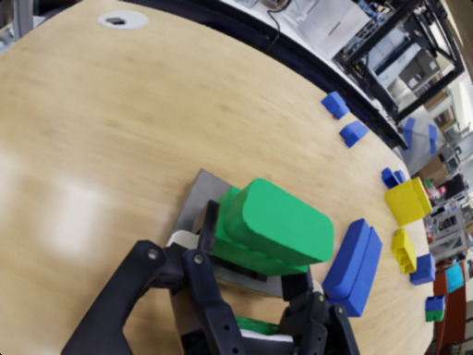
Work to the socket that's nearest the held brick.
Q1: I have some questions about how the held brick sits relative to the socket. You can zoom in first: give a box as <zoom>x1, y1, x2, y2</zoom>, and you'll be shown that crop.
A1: <zoom>140, 135, 360, 355</zoom>
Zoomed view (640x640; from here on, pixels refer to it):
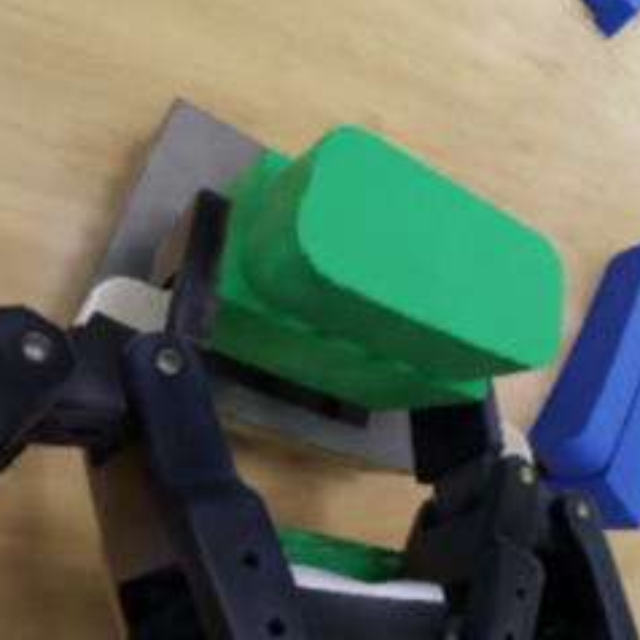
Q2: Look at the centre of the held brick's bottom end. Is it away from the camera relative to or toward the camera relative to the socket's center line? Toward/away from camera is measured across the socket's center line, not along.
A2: away
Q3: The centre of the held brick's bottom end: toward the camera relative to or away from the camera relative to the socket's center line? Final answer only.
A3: away
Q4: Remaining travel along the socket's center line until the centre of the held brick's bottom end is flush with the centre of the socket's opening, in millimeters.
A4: 3.2 mm
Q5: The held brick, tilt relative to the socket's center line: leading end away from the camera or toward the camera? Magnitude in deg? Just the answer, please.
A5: away, 1 degree
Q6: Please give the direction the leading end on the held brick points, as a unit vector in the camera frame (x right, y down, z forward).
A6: [-0.46, 0.44, 0.78]
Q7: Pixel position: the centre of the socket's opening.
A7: [277, 330]
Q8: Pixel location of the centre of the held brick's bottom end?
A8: [293, 316]
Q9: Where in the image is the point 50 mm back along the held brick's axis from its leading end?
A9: [426, 267]
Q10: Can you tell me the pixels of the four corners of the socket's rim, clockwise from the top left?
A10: [184, 217], [391, 317], [365, 430], [134, 340]
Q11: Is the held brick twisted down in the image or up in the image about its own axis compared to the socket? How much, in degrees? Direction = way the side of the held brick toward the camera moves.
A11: 0 degrees
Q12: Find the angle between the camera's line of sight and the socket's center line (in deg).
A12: 29 degrees
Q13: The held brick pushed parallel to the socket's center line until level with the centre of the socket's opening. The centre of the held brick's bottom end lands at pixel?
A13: [287, 318]
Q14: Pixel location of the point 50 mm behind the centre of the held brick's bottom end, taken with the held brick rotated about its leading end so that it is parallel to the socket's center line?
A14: [428, 269]
